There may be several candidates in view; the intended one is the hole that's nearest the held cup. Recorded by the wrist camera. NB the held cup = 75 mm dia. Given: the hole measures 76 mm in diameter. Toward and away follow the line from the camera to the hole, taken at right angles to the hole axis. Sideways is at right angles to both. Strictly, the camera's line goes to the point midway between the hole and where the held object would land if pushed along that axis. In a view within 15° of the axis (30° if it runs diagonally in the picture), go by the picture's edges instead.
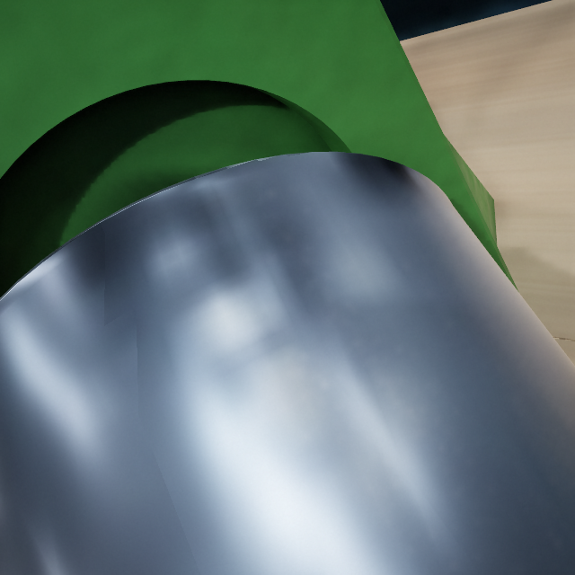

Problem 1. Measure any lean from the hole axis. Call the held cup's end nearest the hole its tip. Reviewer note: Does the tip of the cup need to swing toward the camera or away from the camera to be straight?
The tip needs to swing 19° away from the camera.
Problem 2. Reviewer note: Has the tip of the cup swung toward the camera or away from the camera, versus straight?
The tip has swung 19° toward the camera.
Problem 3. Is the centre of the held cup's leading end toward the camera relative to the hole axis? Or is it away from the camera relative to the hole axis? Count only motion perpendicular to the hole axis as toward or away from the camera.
away
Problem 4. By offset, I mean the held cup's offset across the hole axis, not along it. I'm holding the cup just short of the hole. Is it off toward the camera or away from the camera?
It's off away from the camera.
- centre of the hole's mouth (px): (208, 304)
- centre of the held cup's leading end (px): (246, 372)
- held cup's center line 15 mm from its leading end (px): (291, 462)
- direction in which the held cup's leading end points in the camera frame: [-0.44, -0.69, 0.57]
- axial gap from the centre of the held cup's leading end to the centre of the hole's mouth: 0.0205 m
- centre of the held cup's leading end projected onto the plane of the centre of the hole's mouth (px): (209, 307)
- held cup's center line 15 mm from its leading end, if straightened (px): (287, 442)
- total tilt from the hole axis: 20°
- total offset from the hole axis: 0.0007 m
